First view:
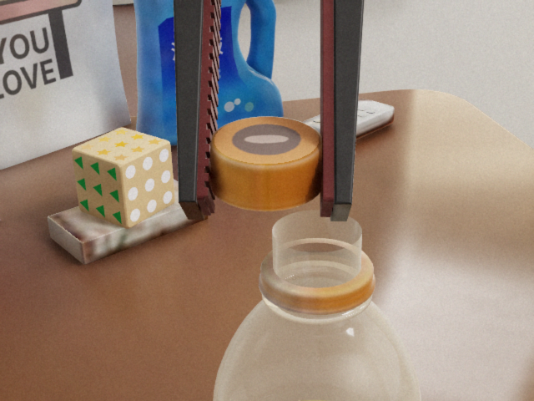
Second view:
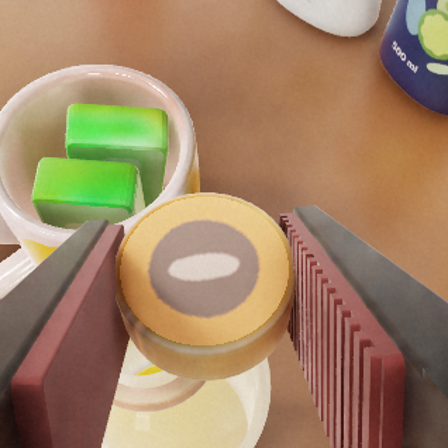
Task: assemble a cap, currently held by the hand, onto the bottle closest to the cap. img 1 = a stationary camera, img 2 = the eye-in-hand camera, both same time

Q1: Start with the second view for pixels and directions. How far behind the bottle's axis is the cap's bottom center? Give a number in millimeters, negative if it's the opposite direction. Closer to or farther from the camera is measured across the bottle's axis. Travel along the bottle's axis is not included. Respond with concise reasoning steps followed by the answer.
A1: The second view: bottom at (206, 300), bottle at (145, 332)
The first view: bottom at (266, 182), bottle at (317, 264)
Let g be the gap along the axis, d the offset away from the second view's camera, and s the offset to the right in the second view
s ≈ 13.9 mm
In the second view it looks 2.2 mm out along the axis: 0.32 g + 0.94 d - 0.14 s = 2.2
In the first view it looks 23.3 mm out along the axis: 0.86 g - 0.5 d - 0.08 s = 23.3
Solving: g = 25.8 mm, d = -4.4 mm
Answer: -4.4

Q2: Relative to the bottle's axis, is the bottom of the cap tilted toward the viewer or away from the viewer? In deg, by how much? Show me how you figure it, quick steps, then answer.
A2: If it were straight, the cap would be seen about 20° from end-on
It's seen about 25° from end-on
Its upper end leans 25 - 20 = 5° away from the viewer, so its bottom points toward the viewer
Answer: Toward, 5°

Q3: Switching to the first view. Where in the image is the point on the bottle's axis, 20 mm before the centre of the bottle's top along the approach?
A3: (317, 203)

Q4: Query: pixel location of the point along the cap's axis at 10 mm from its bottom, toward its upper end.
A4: (266, 150)

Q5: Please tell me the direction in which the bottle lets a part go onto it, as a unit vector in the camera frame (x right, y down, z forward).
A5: [0.02, 0.90, 0.44]

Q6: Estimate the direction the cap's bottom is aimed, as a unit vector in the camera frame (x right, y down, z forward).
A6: [0.01, 0.86, 0.51]

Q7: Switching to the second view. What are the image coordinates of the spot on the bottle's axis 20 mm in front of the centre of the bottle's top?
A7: (135, 302)

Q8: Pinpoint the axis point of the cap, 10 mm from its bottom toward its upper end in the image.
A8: (204, 276)

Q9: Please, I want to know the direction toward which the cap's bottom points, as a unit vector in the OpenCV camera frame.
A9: [0.04, 0.43, 0.90]

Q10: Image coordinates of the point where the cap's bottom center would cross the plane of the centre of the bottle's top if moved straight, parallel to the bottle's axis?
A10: (207, 339)

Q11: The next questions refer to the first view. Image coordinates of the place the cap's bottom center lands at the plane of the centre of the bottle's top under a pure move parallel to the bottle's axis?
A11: (268, 260)

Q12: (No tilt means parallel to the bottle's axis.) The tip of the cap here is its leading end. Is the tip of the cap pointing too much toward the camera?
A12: No

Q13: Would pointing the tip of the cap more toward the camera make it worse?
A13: No
